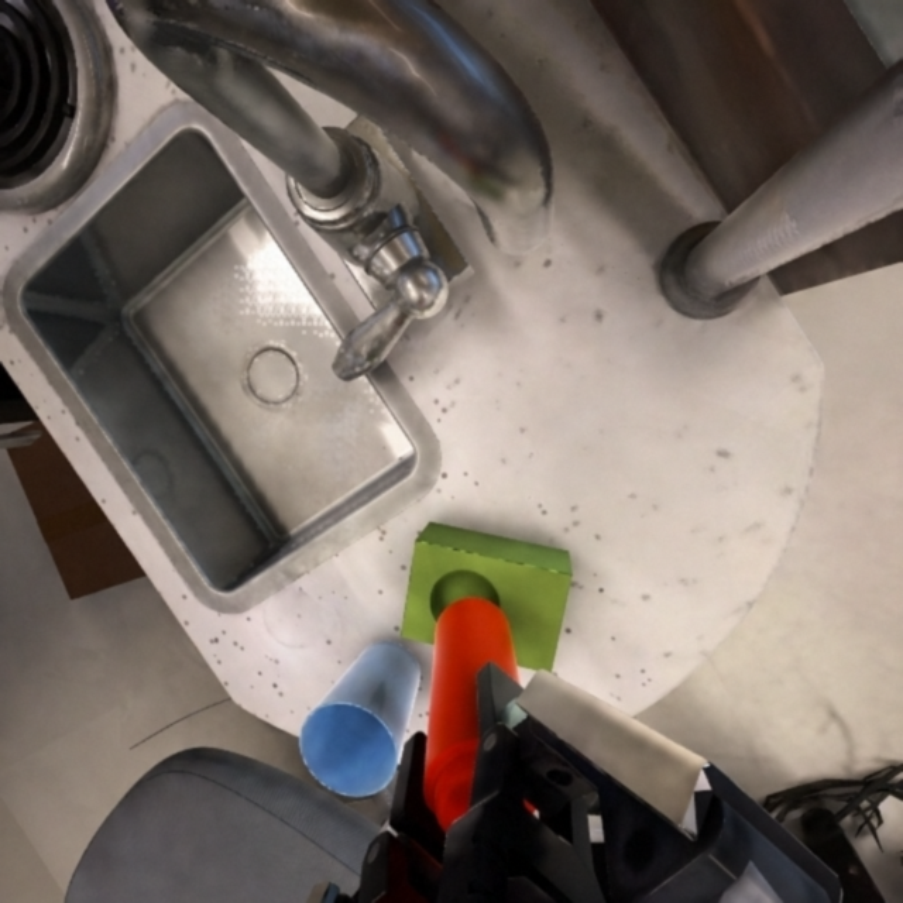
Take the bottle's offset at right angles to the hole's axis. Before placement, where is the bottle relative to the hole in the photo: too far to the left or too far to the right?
It's too far to the right.
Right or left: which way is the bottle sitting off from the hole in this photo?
right
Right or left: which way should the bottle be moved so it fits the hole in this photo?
left
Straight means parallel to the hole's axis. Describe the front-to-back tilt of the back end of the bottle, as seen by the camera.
Leaning toward the camera
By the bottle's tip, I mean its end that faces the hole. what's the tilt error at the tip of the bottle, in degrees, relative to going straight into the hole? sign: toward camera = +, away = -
-4°
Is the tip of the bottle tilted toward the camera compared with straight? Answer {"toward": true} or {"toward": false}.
{"toward": false}
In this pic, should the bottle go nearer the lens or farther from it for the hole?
Nearer
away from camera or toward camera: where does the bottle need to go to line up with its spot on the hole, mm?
toward camera, 3 mm
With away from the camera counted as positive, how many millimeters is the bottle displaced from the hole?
3 mm
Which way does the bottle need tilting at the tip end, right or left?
Right
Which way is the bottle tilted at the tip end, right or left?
Left
